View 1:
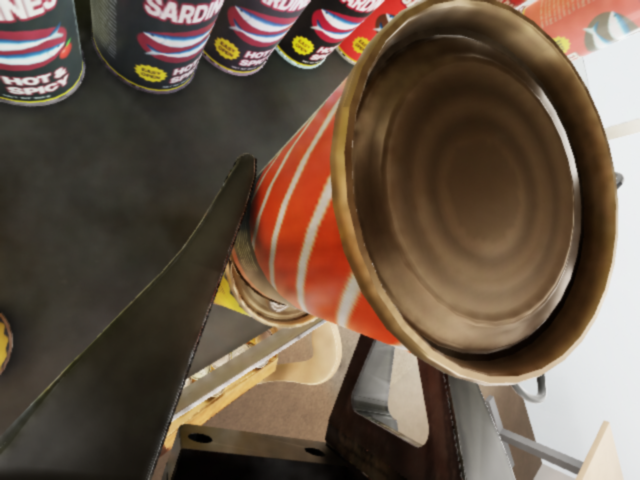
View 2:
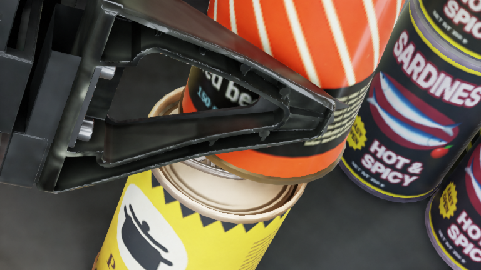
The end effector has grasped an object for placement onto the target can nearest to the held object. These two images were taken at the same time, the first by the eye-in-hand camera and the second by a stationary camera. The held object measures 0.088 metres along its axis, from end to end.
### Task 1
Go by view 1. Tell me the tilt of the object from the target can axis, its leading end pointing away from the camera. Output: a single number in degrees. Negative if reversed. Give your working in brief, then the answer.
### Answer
If it were straight, the object would be seen about 29° from end-on
It's seen about 20° from end-on
Its tail end leans 29 - 20 = 9° closer to the camera, so its leading end points farther from the camera
=> +9

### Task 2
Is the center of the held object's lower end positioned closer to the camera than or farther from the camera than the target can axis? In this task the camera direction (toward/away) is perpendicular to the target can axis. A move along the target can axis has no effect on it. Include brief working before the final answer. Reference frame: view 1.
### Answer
View 1: leading end at [297, 235], target can at [293, 260]
View 2: leading end at [261, 124], target can at [229, 146]
Let g be the gap along the axis, d the offset away from view 1's camera, and s the offset downward in view 1
s ≈ -9.9 mm
In view 1 it looks 1.5 mm out along the axis: 0.47 g + 0.88 d + 0.07 s = 1.5
In view 2 it looks 10.6 mm out along the axis: 0.67 g - 0.53 d - 0.52 s = 10.6
Solving: g = 7.1 mm, d = -1.3 mm
=> Closer

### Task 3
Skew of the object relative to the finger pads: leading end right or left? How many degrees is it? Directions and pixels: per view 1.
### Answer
0°

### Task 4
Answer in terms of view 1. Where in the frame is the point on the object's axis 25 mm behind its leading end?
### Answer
[324, 228]

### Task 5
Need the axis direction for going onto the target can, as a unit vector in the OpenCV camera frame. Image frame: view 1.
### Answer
[-0.54, 0.06, 0.84]

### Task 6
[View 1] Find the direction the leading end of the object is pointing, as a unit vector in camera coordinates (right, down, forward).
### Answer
[-0.40, 0.06, 0.91]

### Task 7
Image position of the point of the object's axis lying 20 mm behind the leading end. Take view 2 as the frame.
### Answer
[278, 75]

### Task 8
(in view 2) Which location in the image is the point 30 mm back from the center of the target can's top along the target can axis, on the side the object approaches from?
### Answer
[258, 84]

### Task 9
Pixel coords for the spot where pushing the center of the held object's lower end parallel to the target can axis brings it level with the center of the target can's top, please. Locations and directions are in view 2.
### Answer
[254, 138]

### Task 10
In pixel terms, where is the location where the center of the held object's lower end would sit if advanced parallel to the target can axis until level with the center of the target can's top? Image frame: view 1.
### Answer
[288, 236]

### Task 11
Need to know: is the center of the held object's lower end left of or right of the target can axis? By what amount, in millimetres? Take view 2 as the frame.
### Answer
6.1 mm right

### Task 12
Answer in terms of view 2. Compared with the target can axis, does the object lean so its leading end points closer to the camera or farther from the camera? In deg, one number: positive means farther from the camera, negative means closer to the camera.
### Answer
-7
